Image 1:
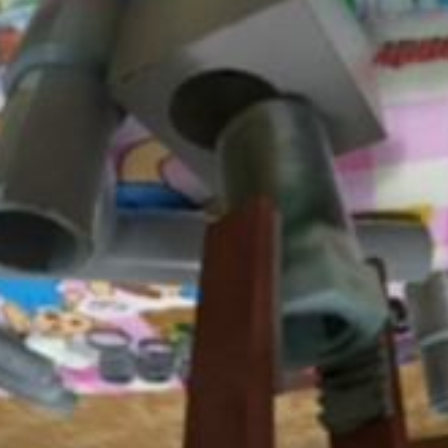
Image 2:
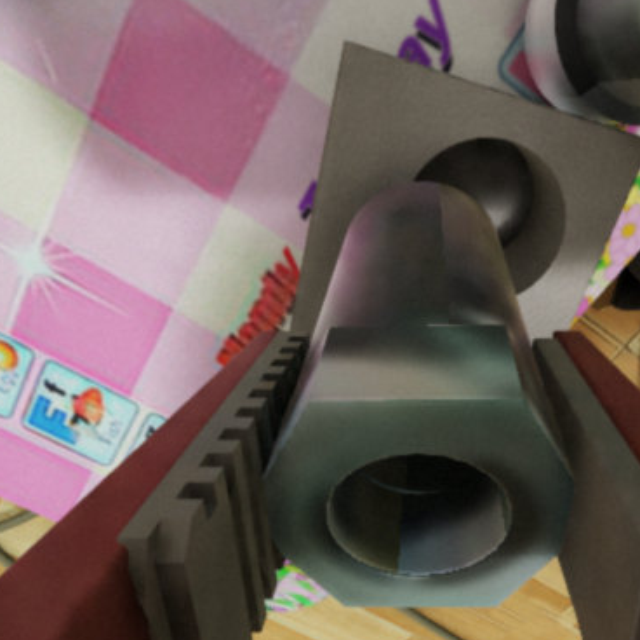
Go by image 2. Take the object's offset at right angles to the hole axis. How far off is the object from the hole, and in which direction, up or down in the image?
5.4 mm down
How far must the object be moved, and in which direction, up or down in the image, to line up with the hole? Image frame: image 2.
5.4 mm up
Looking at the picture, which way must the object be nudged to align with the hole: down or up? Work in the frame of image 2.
Up
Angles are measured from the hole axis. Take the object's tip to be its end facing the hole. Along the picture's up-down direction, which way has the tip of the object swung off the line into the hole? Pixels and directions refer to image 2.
Upward
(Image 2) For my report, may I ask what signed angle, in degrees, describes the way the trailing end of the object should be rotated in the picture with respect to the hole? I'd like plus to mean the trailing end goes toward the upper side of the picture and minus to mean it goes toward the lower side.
+8°
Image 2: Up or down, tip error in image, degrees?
Up 8°
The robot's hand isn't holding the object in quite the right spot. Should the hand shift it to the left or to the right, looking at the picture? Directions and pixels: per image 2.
It should shift it to the right.
